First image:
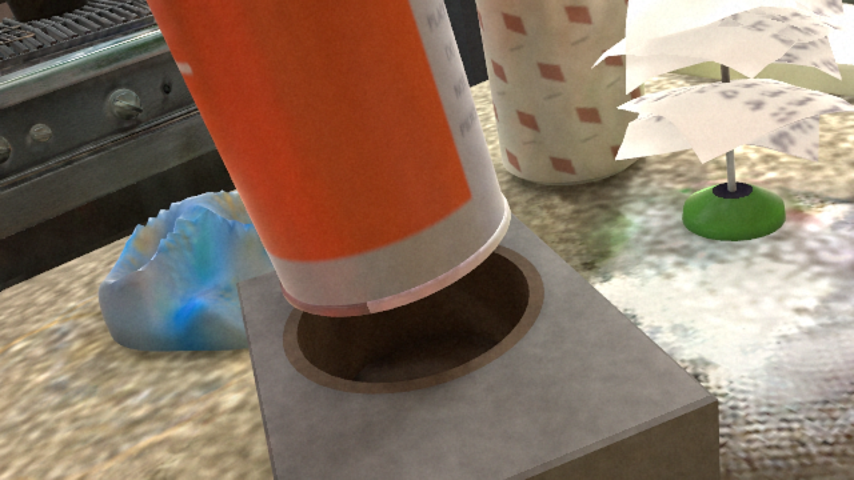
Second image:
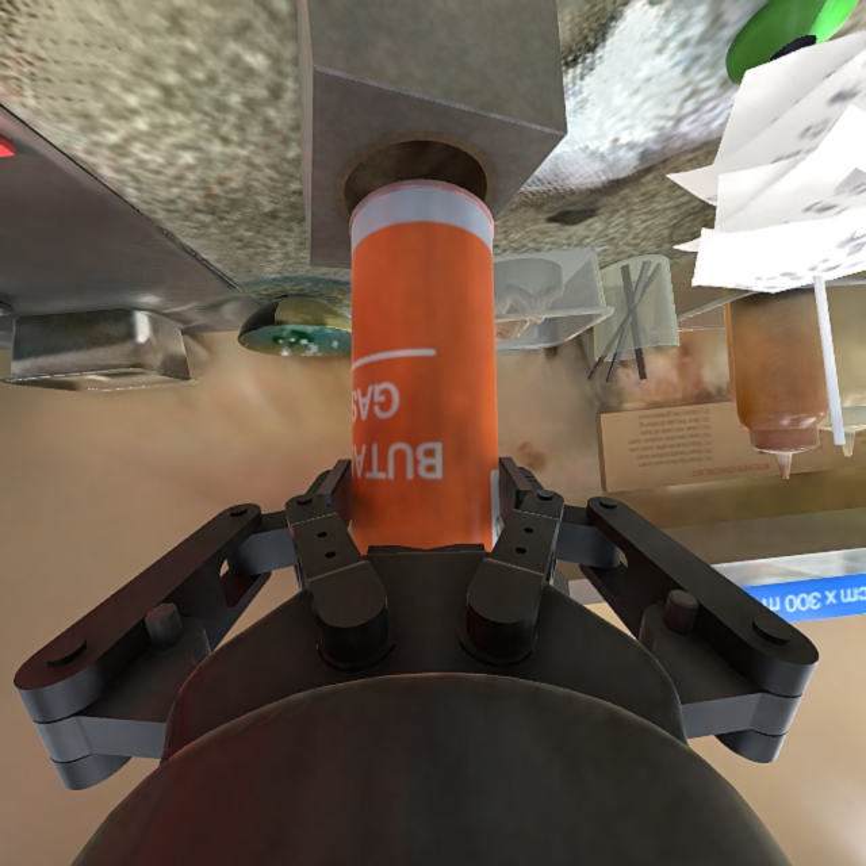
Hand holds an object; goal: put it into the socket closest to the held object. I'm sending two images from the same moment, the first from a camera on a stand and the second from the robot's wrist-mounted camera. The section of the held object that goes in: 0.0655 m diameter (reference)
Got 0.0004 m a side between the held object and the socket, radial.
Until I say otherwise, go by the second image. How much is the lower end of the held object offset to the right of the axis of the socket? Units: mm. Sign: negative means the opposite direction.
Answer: 1
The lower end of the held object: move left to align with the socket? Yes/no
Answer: Yes
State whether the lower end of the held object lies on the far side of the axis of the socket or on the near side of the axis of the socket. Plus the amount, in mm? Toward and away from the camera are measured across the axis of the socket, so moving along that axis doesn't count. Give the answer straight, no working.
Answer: Near side, 3 mm
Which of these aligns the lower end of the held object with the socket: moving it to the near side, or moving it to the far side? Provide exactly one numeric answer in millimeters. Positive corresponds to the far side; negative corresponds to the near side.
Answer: 3
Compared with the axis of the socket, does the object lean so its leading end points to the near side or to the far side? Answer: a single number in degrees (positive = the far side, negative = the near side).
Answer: 5
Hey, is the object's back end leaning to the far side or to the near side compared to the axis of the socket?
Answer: Near side
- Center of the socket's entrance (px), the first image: (411, 305)
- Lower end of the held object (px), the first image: (395, 246)
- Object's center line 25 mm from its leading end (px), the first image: (364, 165)
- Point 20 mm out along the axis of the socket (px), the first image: (396, 244)
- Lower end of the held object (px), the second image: (422, 235)
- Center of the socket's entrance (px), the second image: (416, 200)
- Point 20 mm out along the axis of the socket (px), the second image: (420, 243)
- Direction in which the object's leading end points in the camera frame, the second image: [-0.02, -1.00, 0.06]
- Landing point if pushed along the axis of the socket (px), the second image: (418, 196)
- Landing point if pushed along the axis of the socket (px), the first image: (409, 299)
